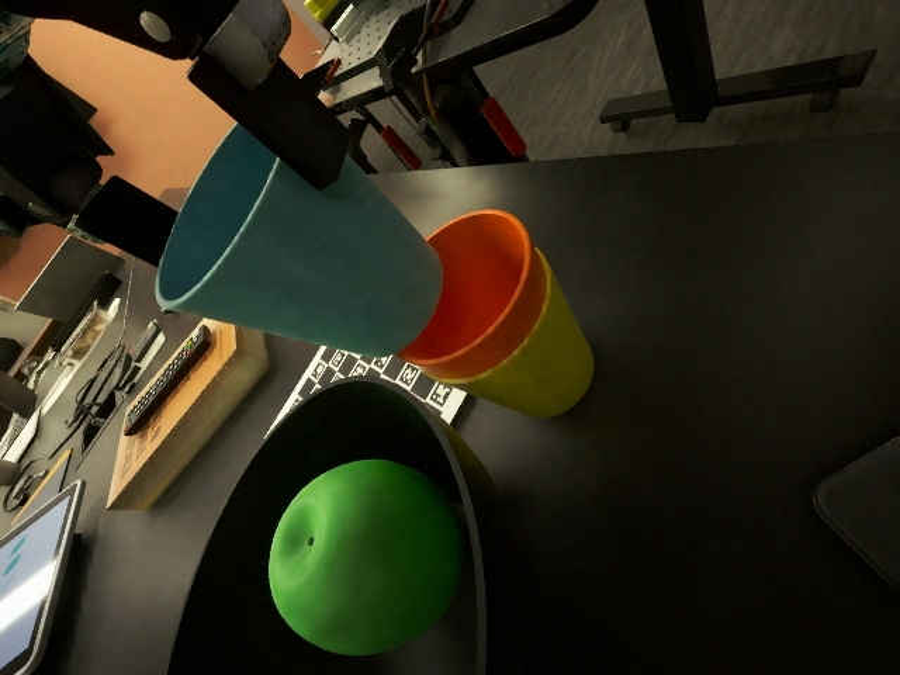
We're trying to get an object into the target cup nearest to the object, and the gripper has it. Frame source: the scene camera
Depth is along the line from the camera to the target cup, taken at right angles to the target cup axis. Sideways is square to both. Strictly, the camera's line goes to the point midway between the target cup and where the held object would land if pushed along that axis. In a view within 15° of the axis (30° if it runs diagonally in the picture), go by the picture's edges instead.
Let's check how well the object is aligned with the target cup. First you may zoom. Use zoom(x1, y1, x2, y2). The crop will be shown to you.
zoom(120, 90, 620, 590)
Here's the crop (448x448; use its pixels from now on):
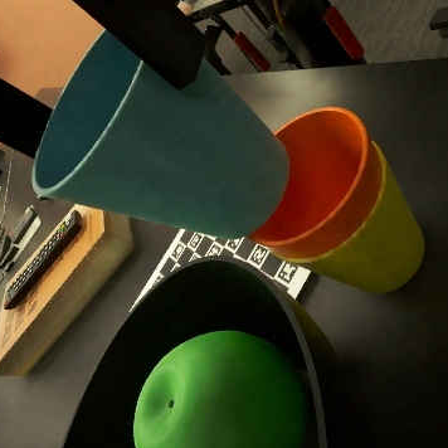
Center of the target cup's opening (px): x=294, y=172
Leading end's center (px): x=247, y=187
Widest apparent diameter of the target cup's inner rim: 152 px
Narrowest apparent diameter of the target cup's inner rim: 92 px
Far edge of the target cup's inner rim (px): x=261, y=149
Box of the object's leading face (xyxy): [209, 137, 291, 240]
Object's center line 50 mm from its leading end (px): x=162, y=137
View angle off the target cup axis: 53°
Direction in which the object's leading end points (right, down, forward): [0.60, 0.34, 0.72]
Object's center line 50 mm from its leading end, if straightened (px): x=165, y=127
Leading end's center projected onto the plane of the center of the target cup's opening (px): x=253, y=192

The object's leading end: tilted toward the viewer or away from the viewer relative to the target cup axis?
Away

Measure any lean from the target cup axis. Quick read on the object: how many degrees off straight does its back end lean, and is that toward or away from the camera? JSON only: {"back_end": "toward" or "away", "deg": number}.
{"back_end": "toward", "deg": 4}

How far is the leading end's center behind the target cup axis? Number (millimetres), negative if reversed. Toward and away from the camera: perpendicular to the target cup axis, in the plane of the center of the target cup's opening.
16.8

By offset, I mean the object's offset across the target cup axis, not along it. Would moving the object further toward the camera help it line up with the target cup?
Yes

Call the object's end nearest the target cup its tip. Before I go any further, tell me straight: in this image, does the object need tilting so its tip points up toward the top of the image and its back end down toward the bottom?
No
